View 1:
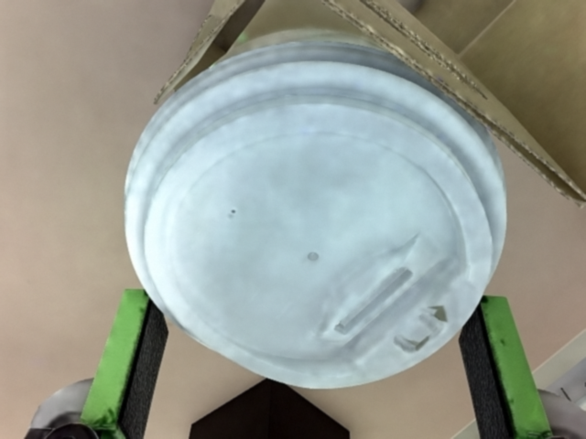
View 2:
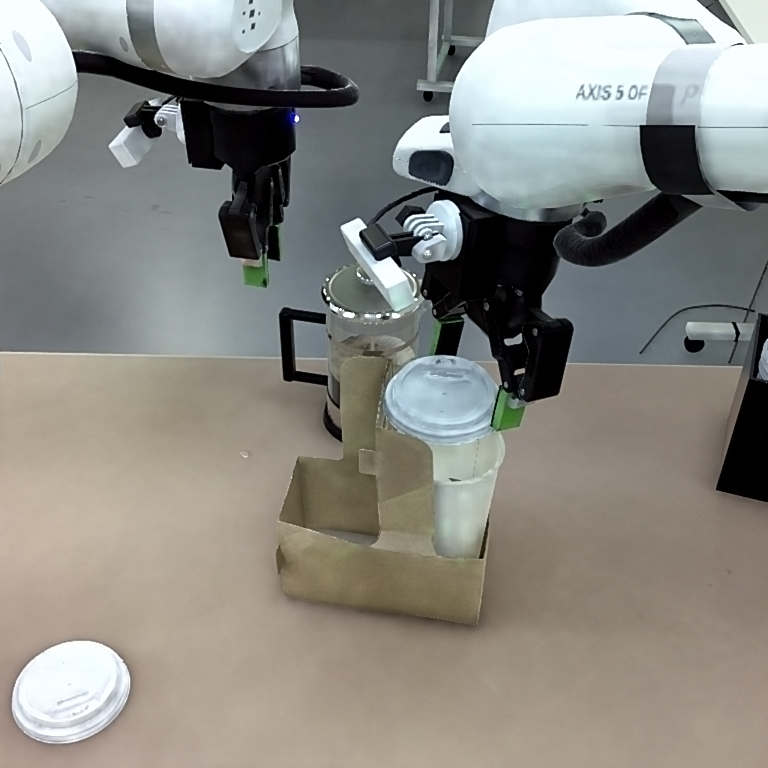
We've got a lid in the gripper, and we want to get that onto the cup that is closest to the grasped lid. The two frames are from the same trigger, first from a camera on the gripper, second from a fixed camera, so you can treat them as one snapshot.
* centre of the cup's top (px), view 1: (310, 171)
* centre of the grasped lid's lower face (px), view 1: (312, 230)
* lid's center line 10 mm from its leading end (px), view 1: (312, 255)
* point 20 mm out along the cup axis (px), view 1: (311, 204)
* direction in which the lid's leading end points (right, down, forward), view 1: [0.03, -0.56, 0.83]
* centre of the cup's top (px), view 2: (448, 443)
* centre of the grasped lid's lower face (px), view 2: (443, 404)
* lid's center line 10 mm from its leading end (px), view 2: (444, 394)
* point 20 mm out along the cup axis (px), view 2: (450, 425)
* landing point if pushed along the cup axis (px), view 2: (440, 447)
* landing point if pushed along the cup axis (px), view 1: (310, 149)
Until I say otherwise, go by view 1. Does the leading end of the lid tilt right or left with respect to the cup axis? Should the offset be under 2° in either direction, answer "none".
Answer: none
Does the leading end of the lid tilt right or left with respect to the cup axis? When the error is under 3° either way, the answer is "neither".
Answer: neither
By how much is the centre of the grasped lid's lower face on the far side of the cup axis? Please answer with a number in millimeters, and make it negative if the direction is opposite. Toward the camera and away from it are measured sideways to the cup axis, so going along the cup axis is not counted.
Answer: -7.7
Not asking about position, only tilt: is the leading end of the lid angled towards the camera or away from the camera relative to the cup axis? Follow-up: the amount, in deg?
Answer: 0°
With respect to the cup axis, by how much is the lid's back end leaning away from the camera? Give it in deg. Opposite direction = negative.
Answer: 0
